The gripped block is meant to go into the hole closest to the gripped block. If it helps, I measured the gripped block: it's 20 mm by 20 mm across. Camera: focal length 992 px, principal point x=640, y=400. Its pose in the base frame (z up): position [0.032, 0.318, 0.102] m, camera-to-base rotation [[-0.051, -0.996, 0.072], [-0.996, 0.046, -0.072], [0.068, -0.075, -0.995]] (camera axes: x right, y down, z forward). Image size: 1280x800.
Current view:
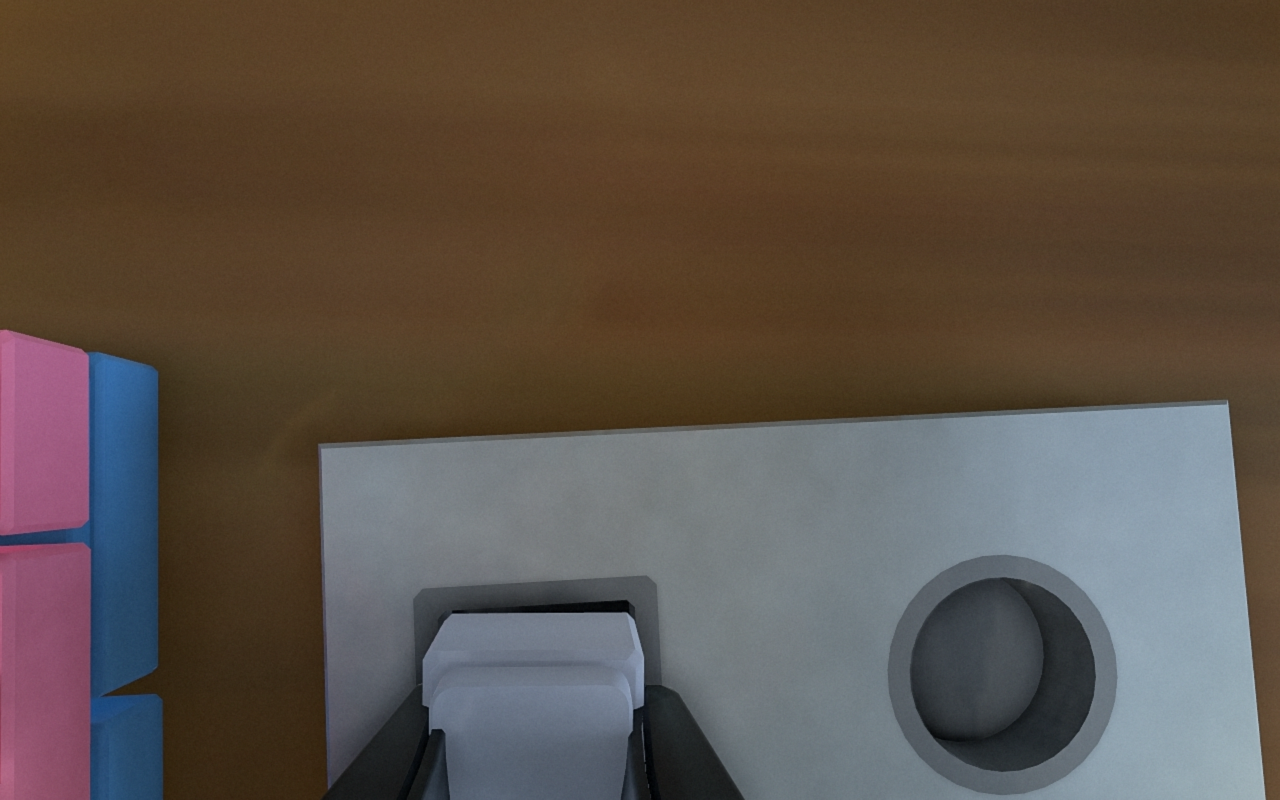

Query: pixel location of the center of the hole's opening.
x=540, y=705
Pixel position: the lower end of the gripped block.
x=539, y=706
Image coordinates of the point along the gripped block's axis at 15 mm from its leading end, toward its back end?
x=533, y=758
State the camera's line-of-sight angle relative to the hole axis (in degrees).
13
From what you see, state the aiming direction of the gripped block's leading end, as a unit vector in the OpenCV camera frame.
[-0.07, -0.01, 1.00]
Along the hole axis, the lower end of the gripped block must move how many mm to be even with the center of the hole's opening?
Unclear from nearly end-on: probably 0 to 9 mm. A look from the side would help.
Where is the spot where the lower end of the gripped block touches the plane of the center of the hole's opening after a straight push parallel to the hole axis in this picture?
x=539, y=702
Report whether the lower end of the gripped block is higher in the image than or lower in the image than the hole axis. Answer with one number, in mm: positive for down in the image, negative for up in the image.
-0.3
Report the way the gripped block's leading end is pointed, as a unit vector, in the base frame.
[0.08, -0.01, -1.00]
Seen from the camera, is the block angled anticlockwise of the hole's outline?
No
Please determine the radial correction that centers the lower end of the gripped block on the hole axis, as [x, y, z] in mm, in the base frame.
[-0.3, -0.1, 0.0]
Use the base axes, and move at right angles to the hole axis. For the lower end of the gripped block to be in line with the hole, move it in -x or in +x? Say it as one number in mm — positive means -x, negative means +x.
+0.3
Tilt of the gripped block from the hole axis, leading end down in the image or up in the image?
Up
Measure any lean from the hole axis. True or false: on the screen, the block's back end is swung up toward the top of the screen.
False
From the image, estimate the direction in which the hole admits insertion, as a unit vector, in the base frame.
[0.00, 0.00, -1.00]
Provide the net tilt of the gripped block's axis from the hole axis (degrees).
5
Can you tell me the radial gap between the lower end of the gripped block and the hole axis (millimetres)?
0.3
